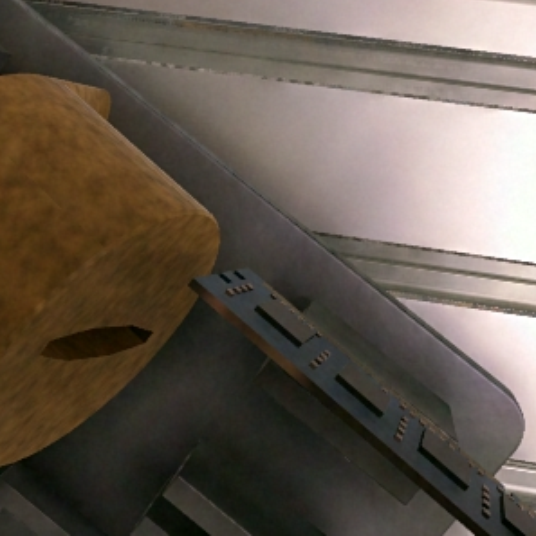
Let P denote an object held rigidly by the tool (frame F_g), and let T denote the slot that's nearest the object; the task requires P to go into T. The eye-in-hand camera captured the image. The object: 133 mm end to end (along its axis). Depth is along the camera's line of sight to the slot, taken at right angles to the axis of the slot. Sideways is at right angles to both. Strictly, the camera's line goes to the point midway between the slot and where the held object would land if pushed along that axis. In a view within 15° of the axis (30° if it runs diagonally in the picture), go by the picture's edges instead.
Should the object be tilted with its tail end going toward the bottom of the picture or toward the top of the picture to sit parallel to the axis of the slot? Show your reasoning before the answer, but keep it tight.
Leading end at (221, 275)
50 mm back along its center line: (482, 500)
If it were straight, that would be at (480, 511)
The difference has a component of 12.7 px toward the top of the picture
At about 7.2 px/mm, that's 12.7 / 7.2 = 1.8 mm
Its tail end leans asin(1.8 / 50) = 2° that way, so its leading end points toward the bottom of the picture
So: down
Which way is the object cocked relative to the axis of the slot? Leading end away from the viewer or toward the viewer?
toward
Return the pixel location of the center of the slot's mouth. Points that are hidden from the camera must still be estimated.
(102, 342)
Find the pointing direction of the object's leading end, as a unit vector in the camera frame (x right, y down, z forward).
[-0.76, -0.63, 0.17]
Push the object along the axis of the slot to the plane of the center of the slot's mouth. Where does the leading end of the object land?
(180, 238)
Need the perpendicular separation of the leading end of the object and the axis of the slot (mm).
21.3
